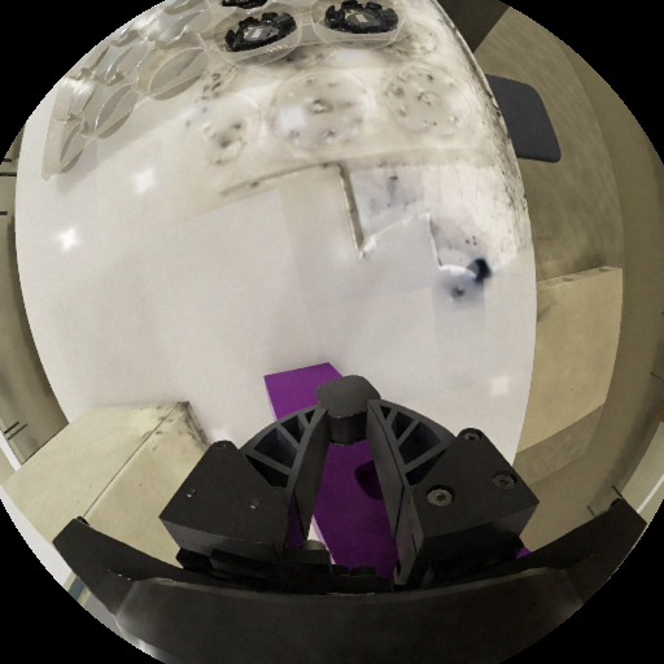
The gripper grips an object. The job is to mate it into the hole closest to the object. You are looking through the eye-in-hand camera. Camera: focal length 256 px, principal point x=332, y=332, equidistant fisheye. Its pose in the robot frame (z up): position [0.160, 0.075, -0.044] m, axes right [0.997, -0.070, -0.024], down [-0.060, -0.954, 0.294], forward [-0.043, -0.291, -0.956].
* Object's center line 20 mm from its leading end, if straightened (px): x=347, y=391
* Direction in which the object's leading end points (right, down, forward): [0.07, 0.90, 0.44]
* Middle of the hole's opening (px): x=383, y=476

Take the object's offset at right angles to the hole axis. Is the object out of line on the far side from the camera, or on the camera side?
On the far side from the camera, 12.5 mm.

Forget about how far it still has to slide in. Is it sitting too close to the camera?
No
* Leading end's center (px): x=348, y=424
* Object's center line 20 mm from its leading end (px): x=347, y=395

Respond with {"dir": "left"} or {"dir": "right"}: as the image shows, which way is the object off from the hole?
{"dir": "left"}
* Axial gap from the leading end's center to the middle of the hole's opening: 26.5 mm

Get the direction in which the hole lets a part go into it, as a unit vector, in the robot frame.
[0.00, -1.00, 0.00]

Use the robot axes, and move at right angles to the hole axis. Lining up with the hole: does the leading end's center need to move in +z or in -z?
+z
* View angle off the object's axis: 43°

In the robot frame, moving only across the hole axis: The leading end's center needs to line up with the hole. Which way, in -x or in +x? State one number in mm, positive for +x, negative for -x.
17.2

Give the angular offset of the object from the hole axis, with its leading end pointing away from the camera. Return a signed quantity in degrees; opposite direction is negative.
9

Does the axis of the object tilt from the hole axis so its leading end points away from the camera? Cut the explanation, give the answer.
Yes

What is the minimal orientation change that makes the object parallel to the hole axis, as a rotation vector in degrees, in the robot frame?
[-9, 0, 0]
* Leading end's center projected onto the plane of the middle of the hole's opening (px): x=350, y=460
